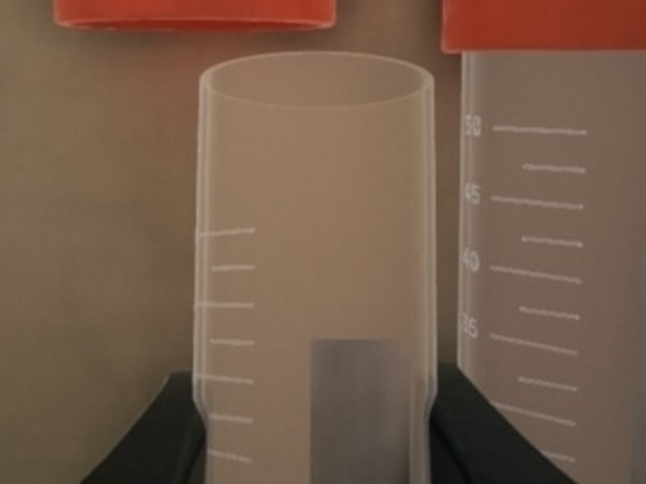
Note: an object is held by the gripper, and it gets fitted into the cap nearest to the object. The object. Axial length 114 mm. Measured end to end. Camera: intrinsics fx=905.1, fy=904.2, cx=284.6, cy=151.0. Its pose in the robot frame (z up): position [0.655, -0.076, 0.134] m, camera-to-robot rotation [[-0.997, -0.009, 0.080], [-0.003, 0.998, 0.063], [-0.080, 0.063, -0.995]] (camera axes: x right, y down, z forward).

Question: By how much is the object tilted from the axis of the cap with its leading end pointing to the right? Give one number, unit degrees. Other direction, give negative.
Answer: +1.1
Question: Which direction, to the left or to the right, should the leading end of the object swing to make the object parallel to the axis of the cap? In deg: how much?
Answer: left, 1.1°
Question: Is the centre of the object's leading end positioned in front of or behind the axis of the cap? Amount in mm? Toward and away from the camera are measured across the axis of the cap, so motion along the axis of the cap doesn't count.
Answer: Can't tell exactly from this view: somewhere between 7.0 mm in front and 3.0 mm behind. A closer look or another angle would help.
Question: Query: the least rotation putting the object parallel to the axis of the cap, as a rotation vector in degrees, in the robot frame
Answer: [-15, 0, -1]
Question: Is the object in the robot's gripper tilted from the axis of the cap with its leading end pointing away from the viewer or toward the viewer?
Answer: away
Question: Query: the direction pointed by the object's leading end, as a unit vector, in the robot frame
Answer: [0.01, -0.97, -0.23]
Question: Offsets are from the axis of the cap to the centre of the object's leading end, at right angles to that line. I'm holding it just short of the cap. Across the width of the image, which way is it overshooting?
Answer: To the right.
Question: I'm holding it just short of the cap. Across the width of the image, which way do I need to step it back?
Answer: To the left.
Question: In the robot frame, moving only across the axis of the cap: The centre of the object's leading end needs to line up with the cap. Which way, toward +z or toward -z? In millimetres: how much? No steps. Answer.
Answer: +z, 2.5 mm
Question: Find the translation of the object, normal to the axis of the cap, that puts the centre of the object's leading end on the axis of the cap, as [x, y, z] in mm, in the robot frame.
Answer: [15.0, 0.1, 2.5]
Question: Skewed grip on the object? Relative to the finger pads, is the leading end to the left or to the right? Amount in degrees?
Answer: right, 0.5°
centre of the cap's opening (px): [196, 25]
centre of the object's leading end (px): [316, 83]
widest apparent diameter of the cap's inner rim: 255 px
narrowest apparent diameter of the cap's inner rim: 12 px
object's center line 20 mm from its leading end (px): [315, 238]
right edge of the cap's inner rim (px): [324, 25]
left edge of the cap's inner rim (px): [68, 25]
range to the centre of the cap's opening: 11.6 cm
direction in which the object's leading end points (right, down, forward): [0.01, -0.99, 0.17]
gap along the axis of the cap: 7.3 mm
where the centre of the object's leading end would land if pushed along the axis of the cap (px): [316, 26]
